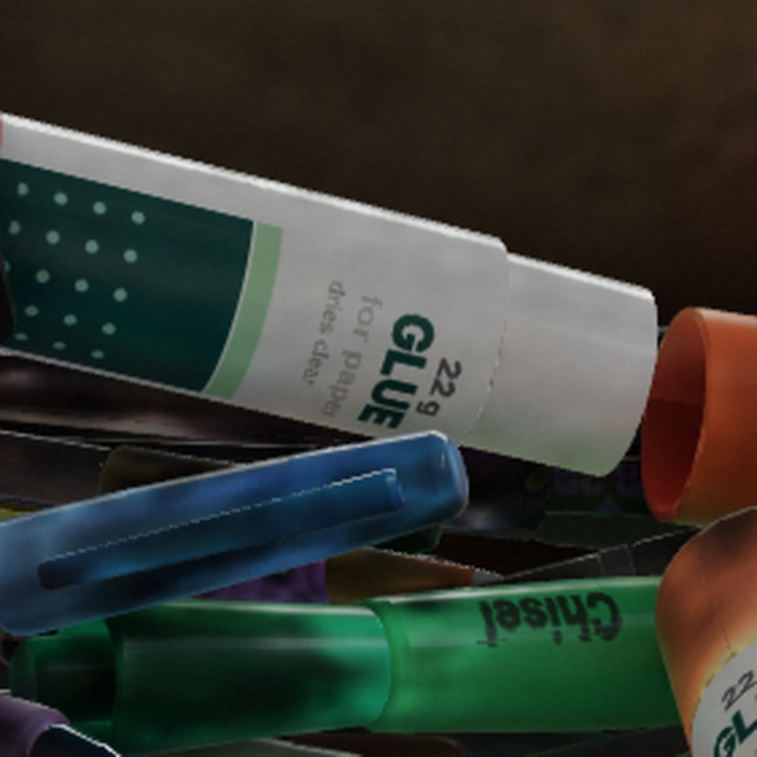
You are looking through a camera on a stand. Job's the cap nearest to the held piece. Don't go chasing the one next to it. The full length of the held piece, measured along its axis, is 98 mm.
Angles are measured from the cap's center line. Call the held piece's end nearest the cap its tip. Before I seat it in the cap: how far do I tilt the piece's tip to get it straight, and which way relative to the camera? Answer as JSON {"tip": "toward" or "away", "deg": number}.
{"tip": "toward", "deg": 2}
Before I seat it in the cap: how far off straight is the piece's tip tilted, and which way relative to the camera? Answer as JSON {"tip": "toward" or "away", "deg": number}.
{"tip": "away", "deg": 2}
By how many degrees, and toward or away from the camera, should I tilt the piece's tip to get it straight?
2 degrees, toward the camera.
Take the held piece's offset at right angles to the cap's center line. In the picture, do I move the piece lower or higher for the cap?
Move it lower in the picture.
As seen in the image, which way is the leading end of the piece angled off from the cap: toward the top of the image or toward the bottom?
bottom
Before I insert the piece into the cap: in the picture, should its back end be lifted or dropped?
Dropped
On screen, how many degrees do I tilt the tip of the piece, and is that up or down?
5°, up
